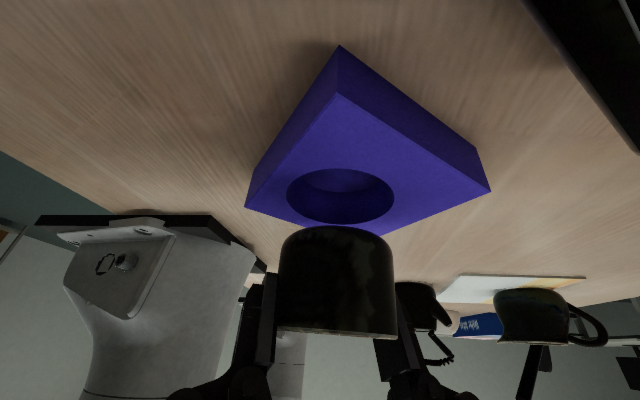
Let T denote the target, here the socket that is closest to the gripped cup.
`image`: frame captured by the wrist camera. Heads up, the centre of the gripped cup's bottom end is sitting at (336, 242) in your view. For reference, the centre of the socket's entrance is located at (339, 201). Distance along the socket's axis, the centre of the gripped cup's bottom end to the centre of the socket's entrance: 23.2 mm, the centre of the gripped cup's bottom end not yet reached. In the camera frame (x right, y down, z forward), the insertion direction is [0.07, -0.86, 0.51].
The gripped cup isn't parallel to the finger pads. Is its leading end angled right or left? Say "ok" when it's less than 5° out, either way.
ok
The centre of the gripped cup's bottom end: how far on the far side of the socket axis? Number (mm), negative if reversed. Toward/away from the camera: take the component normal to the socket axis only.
4
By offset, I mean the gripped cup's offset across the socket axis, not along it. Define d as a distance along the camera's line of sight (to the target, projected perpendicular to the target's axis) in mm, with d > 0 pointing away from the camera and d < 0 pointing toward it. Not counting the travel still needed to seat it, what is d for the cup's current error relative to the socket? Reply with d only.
4
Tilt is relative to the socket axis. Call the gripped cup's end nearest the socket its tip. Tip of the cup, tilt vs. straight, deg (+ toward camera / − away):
2°
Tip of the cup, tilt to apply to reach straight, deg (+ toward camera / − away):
-2°
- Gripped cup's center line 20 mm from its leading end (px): (335, 280)
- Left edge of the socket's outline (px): (286, 199)
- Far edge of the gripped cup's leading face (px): (336, 256)
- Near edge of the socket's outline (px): (340, 168)
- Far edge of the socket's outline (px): (338, 224)
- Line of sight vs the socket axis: 59°
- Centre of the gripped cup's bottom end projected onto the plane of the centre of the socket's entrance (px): (337, 205)
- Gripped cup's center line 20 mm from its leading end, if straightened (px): (335, 280)
